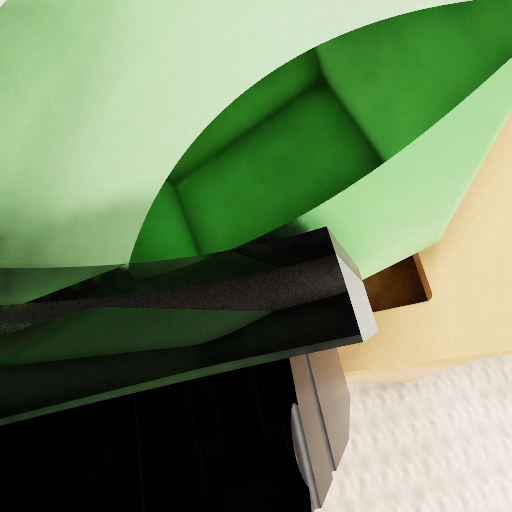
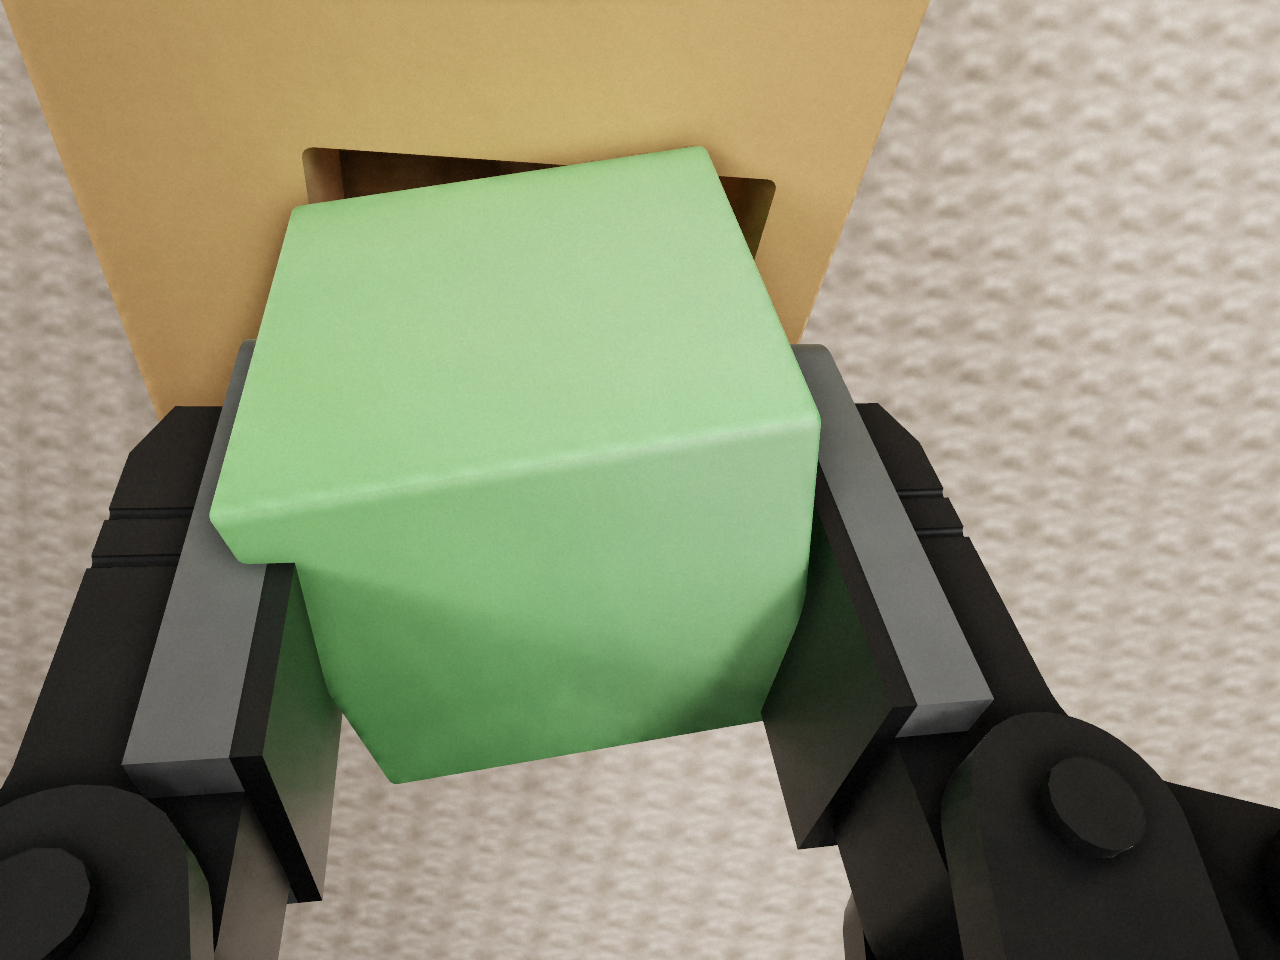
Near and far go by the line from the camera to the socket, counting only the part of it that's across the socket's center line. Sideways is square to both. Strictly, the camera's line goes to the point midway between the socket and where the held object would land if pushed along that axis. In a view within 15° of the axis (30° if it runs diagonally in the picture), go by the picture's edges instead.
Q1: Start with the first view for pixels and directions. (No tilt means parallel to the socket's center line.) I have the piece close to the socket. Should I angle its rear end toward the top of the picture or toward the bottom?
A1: Bottom
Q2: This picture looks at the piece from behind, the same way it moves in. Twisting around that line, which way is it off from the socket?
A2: Counterclockwise.
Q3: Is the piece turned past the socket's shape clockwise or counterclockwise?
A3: counterclockwise
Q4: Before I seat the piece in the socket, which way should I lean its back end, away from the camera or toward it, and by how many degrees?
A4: Away from the camera, by 2 degrees.
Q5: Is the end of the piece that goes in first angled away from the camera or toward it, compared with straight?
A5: away
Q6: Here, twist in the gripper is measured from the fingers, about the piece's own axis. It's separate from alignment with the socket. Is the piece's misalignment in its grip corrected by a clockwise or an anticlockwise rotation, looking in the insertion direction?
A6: Clockwise
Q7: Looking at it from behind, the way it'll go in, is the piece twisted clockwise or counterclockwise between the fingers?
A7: counterclockwise
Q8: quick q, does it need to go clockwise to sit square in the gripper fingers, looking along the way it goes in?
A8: yes
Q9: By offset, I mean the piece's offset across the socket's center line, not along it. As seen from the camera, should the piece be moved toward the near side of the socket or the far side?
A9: far
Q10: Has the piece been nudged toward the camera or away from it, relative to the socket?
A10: Toward it
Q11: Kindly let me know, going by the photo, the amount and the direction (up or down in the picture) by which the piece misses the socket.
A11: Up, 2.0 mm
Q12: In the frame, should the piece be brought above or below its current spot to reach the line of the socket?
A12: Below
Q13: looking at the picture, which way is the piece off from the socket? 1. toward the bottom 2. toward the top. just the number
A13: 2
